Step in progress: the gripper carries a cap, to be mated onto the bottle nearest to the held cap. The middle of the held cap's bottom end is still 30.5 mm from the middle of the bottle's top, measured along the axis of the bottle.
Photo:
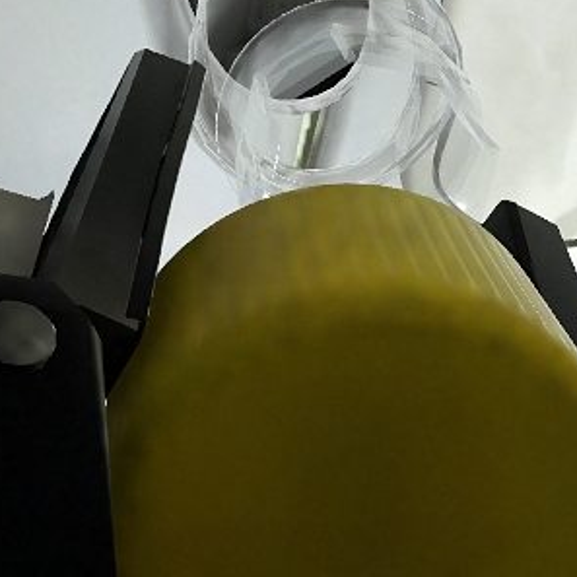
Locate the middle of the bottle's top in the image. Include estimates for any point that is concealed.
(371, 176)
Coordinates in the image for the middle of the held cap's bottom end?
(336, 392)
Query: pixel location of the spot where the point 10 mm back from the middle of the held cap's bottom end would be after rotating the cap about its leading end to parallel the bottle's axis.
(356, 479)
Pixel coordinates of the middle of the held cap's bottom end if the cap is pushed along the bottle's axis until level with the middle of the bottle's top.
(299, 228)
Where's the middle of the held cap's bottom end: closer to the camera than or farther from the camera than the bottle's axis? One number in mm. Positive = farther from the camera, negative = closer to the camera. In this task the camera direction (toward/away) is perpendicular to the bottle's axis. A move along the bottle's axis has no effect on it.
3.0
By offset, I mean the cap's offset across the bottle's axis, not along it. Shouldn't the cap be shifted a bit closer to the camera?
Yes
